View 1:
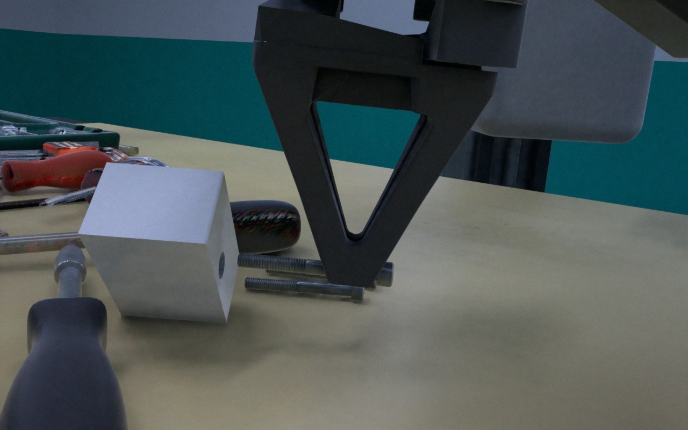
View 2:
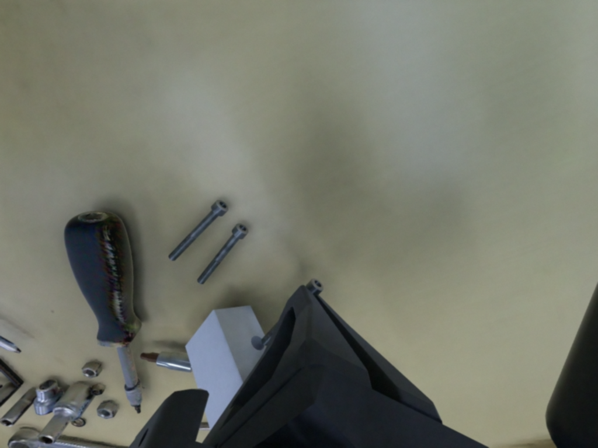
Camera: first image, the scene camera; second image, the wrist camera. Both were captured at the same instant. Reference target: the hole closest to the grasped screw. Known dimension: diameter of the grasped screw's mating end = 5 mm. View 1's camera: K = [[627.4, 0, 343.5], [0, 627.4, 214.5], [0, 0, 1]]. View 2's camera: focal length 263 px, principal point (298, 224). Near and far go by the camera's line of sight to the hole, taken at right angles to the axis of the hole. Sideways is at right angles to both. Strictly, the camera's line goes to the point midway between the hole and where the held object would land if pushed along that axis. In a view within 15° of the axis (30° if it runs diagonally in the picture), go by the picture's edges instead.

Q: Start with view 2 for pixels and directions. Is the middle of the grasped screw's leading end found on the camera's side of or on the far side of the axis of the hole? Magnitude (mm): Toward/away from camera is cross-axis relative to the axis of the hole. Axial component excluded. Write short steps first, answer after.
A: View 2: leading end at (264, 342), hole at (257, 342)
View 1: leading end at (238, 259), hole at (221, 265)
Let g be the gap along the axis, d the offset away from view 2's camera, and s the offset to the right in view 2
s ≈ 2.6 mm
In view 2 it looks 2.9 mm out along the axis: 0.72 g + 0.69 d - 0.01 s = 2.9
In view 1 it looks -2.3 mm across the axis (down is positive): 0.99 d - 0.14 s = -2.3
Solving: g = 5.9 mm, d = -2.0 mm
Final answer: 2.0 mm to the camera's side
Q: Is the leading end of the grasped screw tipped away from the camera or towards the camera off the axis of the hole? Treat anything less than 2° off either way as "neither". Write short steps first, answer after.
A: If it were straight, the grasped screw would be seen about 47° from end-on
It's seen about 48° from end-on
Its rear end leans 48 - 47 = 1° away from the camera, so its leading end points towards the camera
Final answer: neither
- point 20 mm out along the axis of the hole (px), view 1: (280, 270)
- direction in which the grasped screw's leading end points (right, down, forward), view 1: [-1.00, -0.10, 0.01]
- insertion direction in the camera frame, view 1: [-1.00, -0.08, 0.02]
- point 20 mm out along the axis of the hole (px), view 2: (276, 323)
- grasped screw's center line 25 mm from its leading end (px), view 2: (288, 315)
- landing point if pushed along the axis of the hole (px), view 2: (259, 348)
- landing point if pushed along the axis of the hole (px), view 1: (220, 258)
